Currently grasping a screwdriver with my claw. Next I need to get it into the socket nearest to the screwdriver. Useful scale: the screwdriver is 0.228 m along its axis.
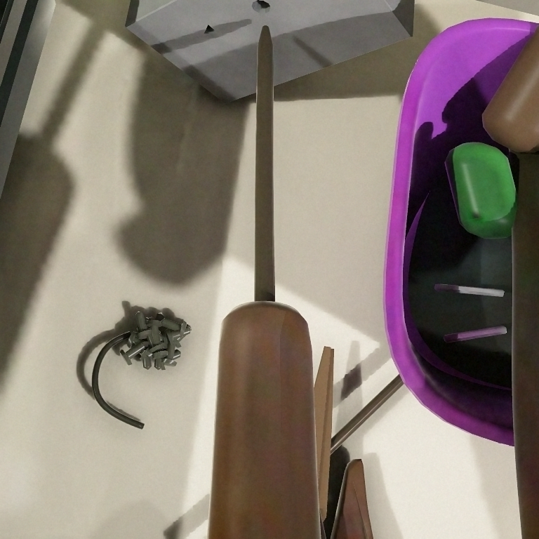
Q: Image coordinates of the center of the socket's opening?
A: (261, 6)
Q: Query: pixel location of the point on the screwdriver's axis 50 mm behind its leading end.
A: (265, 142)
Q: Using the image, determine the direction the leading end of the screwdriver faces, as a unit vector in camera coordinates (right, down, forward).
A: [0.00, -0.88, 0.48]
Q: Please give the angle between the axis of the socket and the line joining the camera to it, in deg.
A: 50 degrees
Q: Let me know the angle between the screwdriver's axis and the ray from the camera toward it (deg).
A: 40 degrees
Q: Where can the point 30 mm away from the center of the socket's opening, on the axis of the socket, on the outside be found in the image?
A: (250, 82)
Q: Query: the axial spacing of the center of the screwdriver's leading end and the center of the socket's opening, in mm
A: 6 mm
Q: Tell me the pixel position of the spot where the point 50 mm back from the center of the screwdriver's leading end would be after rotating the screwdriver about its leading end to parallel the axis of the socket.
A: (247, 159)
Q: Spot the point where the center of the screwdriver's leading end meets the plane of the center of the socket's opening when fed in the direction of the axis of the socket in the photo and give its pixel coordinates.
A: (267, 13)
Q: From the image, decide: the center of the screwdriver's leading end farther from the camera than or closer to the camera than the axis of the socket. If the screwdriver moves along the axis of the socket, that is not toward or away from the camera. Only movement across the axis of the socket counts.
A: Farther
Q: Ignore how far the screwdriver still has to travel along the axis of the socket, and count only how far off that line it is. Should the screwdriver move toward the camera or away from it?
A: toward
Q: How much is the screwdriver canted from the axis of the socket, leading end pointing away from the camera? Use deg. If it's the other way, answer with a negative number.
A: 11
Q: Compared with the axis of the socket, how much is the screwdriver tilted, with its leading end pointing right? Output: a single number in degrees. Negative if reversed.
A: -5
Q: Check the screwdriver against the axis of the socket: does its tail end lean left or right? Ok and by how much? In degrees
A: Right, 5 degrees
